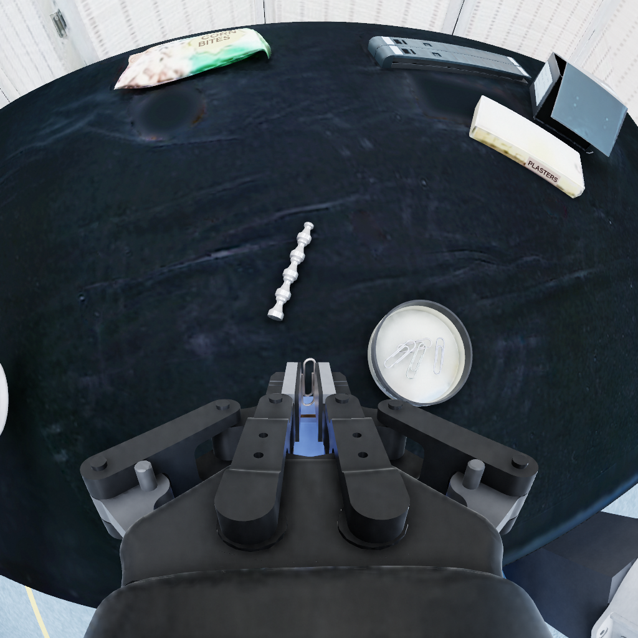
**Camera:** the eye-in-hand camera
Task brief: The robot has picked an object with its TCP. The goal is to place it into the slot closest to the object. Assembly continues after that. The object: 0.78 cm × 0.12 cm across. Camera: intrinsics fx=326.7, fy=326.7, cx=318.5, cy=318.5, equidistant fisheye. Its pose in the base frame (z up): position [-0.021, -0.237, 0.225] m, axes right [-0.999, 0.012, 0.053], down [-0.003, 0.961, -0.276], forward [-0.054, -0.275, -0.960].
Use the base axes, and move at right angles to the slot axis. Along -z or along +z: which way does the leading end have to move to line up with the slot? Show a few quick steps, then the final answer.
Move right ≈ 0.4 mm, along [-1.00, 0.01, 0.02]
Move farther from the camera ≈ 3.3 mm, along [-0.02, -0.48, -0.88]
z: 0.4 × 0.02 + 3.3 × -0.88 = -2.9 mm
Final answer: -z

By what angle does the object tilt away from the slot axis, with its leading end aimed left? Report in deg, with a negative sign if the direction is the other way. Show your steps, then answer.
Leading end at (308, 405)
20 mm back along its center line: (308, 373)
If it were straight, that would be at (308, 370)
The difference has a component of 0.0 px right
At about 2.04 px/mm, that's 0.0 / 2.04 = 0.0 mm
Its tail end leans asin(0.0 / 20) = 0° that way
Final answer: 0

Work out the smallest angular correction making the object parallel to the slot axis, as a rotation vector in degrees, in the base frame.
[10, 0, 0]

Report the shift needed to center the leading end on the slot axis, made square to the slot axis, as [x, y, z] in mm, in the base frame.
[-0.5, -1.6, -2.9]

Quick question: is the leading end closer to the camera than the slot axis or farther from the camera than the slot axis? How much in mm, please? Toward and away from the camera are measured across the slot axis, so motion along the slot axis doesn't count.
Closer, 3.3 mm

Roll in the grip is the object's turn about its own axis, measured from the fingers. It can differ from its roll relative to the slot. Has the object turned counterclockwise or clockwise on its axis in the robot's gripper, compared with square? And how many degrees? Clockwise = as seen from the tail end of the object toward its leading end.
Can't tell exactly from this view: somewhere between 7° counterclockwise and 38° counterclockwise. A closer look or another angle would help.

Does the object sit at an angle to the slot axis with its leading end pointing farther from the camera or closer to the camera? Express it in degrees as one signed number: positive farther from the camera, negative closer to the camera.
10

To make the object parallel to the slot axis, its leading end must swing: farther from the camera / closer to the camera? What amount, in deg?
Closer, 10°

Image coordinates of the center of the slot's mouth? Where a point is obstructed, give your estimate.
(309, 415)

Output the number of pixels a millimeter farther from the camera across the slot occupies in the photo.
0.9

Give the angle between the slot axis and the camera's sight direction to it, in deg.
60°

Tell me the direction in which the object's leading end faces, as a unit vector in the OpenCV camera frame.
[-0.02, 0.92, 0.38]

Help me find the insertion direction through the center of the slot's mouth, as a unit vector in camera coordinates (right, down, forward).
[-0.02, 0.97, 0.22]

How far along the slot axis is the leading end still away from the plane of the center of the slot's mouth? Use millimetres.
8.0 mm

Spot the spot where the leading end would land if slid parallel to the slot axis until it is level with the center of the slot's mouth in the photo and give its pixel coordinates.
(308, 419)
